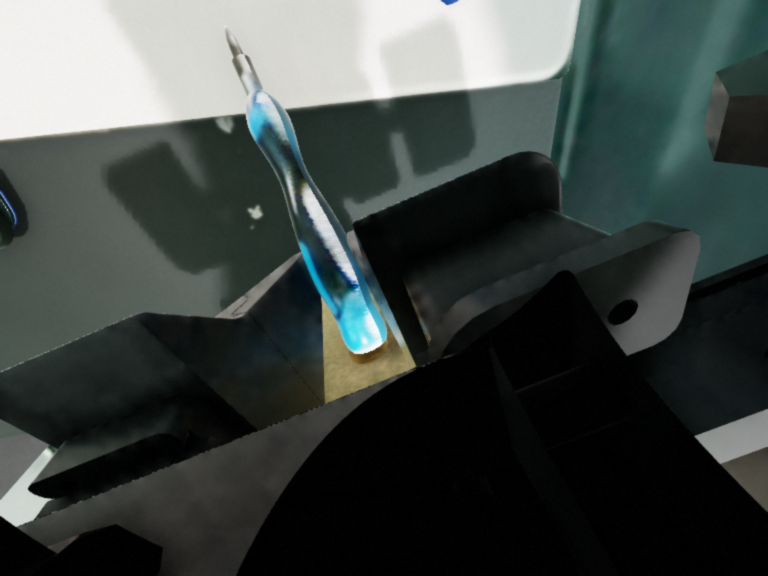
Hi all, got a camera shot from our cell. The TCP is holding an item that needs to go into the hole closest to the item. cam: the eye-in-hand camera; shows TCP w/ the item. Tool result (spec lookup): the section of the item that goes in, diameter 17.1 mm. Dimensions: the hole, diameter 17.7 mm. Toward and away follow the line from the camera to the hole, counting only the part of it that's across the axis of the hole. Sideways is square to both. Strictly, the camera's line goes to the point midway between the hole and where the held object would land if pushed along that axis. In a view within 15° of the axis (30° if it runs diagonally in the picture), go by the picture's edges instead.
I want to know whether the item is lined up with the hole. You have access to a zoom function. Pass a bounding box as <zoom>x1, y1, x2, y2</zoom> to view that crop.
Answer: <zoom>220, 180, 500, 460</zoom>
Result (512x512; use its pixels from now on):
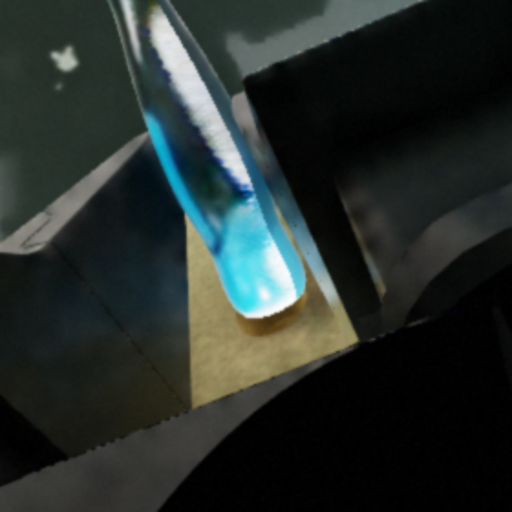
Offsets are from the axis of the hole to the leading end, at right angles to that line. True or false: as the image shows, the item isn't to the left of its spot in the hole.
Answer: True
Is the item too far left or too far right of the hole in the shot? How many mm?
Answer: Right, 1 mm
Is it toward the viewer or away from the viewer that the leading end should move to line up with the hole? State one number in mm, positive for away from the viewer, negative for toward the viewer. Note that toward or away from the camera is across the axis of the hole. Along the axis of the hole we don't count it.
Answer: +9
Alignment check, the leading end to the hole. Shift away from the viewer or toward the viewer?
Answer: Away
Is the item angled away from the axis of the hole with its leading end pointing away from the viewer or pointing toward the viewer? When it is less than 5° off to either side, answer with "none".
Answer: Toward
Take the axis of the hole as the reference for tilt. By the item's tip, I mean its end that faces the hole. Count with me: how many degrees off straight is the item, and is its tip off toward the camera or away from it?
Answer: 22 degrees, toward the camera.
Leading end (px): (276,305)
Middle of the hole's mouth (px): (270,306)
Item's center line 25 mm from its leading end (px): (228,198)
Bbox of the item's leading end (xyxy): [245, 288, 307, 323]
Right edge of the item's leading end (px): (307,290)
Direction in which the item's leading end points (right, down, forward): [0.39, 0.91, 0.14]
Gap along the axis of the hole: 6 mm
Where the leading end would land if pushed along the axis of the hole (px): (287,325)
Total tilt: 22°
